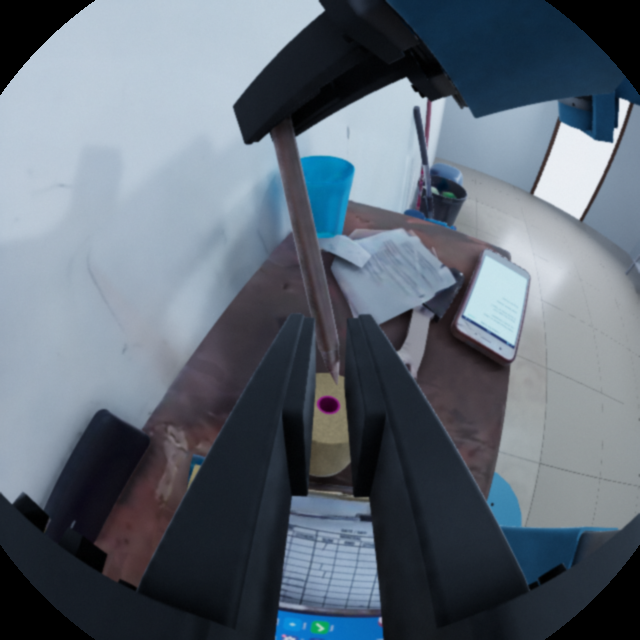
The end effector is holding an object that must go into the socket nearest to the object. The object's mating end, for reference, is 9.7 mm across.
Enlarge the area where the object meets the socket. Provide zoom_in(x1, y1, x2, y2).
zoom_in(270, 320, 380, 430)
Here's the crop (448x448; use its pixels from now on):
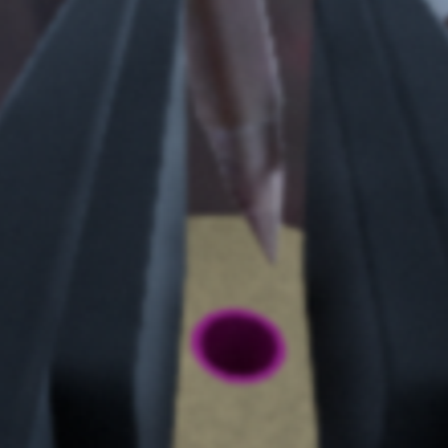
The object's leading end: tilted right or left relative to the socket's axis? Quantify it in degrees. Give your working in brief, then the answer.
Leading end at (272, 261)
20 mm back along its center line: (241, 115)
If it were straight, that would be at (302, 141)
The difference has a component of 65.9 px left
At about 8.85 px/mm, that's 65.9 / 8.85 = 7.4 mm
Its rear end leans asin(7.4 / 20) = 22° that way, so its leading end points right
Answer: right, 22°
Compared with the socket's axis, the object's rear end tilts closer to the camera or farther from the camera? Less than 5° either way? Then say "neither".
farther
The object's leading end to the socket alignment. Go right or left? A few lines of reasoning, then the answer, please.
Leading end at (272, 261), socket at (238, 345)
Gap along the axis ≈ 16.7 mm
Pushed straight in, it lands at (251, 343)
Its miss has a component of 12.0 px right
Scale that way ≈ 7.52 px/mm
Offset = 12.0 / 7.52 = 1.6 mm
Answer: left
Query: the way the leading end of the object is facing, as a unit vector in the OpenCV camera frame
[0.20, 0.93, 0.29]
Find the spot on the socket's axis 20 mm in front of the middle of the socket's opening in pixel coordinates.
(263, 244)
